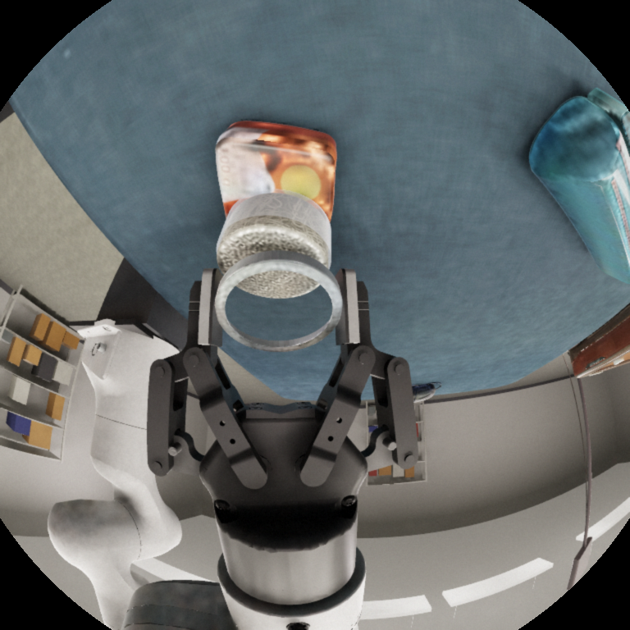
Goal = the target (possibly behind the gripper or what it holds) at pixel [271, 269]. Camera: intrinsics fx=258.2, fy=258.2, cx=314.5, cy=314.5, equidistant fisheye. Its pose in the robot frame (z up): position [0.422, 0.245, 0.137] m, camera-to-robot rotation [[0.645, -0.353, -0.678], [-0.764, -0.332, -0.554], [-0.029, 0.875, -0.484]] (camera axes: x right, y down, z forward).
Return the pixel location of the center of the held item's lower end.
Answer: [278, 303]
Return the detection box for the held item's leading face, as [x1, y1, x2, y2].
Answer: [217, 250, 340, 341]
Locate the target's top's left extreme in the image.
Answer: [216, 262]
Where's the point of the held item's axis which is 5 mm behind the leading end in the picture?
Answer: [278, 310]
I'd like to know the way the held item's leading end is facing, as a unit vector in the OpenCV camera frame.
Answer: [-0.10, -0.72, 0.69]
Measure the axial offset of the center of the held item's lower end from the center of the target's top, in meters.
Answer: 0.0125 m
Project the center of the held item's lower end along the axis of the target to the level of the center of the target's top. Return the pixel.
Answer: [281, 283]
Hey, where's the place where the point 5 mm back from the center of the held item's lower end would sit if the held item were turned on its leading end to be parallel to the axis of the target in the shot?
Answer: [277, 312]
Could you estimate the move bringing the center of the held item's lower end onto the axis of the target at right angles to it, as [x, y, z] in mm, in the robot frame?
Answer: [6.3, 10.1, 0.0]
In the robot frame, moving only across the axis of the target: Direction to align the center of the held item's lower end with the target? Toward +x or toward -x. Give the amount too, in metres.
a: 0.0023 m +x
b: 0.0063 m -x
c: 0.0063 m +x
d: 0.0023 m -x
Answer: c
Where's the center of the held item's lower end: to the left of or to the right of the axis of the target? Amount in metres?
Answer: Right, 0.0059 m
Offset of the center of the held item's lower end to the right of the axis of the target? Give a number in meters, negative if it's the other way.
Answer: 0.0059
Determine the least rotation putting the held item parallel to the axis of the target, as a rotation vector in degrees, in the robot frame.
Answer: [4, -16, 0]
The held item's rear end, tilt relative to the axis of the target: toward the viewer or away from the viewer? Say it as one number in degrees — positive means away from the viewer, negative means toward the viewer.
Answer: -15.9
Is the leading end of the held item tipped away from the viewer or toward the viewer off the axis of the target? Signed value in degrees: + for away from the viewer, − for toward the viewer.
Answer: 15.9
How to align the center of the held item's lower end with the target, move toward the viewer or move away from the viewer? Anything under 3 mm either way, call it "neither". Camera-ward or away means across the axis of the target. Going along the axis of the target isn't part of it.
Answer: Toward
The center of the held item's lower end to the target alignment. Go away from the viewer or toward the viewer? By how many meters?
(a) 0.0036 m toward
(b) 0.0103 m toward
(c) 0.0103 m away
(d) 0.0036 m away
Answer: b
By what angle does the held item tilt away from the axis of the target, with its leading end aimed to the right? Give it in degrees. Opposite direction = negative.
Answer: -4.0
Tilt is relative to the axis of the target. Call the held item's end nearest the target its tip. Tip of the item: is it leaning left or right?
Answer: Left.
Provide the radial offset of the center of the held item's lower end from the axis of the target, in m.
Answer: 0.0119 m
